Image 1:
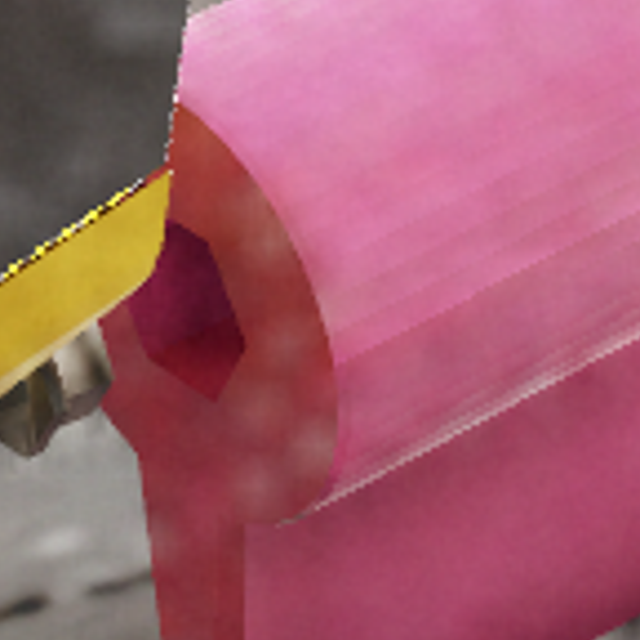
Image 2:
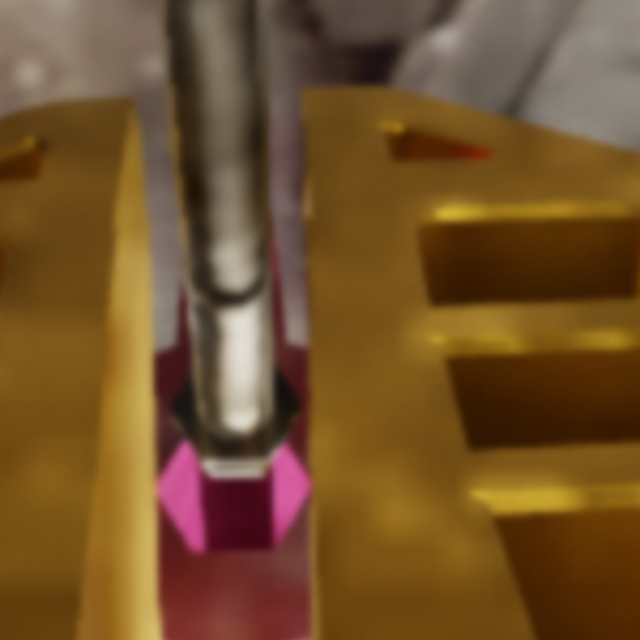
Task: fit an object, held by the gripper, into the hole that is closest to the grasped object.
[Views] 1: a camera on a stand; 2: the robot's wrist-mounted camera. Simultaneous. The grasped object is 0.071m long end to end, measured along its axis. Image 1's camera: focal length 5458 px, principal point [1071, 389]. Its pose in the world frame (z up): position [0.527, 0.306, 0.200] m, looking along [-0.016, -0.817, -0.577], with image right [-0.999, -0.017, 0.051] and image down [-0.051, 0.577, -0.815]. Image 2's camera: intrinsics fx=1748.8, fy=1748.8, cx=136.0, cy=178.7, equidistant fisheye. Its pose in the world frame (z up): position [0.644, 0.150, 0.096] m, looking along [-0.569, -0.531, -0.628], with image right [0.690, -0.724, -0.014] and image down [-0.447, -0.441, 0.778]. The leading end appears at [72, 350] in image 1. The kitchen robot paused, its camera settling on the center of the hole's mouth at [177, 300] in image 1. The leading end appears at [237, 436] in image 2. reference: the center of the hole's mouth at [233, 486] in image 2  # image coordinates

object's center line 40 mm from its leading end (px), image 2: [215, 76]
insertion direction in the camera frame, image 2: [0.08, 0.63, 0.78]
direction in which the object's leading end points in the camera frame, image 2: [0.08, 0.56, 0.83]
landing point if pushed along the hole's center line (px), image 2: [239, 483]
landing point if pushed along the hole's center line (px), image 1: [171, 301]
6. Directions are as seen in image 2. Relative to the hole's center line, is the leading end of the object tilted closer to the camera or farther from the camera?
farther
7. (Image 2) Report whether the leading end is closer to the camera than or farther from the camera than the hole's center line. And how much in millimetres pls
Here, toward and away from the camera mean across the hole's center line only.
0 mm
